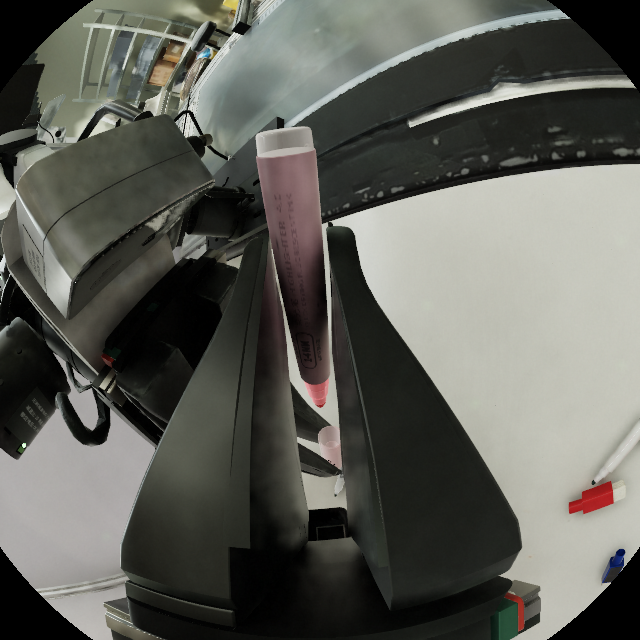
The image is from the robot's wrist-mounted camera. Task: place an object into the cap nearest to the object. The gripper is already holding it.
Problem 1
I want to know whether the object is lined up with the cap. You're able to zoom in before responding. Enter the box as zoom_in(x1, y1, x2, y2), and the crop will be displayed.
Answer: zoom_in(270, 350, 390, 470)
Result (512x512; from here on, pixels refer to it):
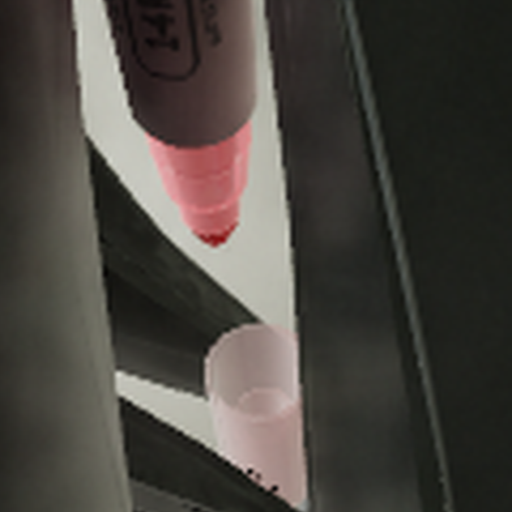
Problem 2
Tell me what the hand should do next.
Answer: Shift the object 2.9 mm right and 8.2 mm toward the camera. Then guide it straight in.
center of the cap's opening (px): [259, 372]
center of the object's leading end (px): [213, 240]
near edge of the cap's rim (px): [266, 415]
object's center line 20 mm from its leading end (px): [198, 137]
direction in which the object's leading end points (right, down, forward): [0.07, 0.72, 0.69]
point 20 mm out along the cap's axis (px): [251, 300]
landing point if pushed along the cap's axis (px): [225, 312]
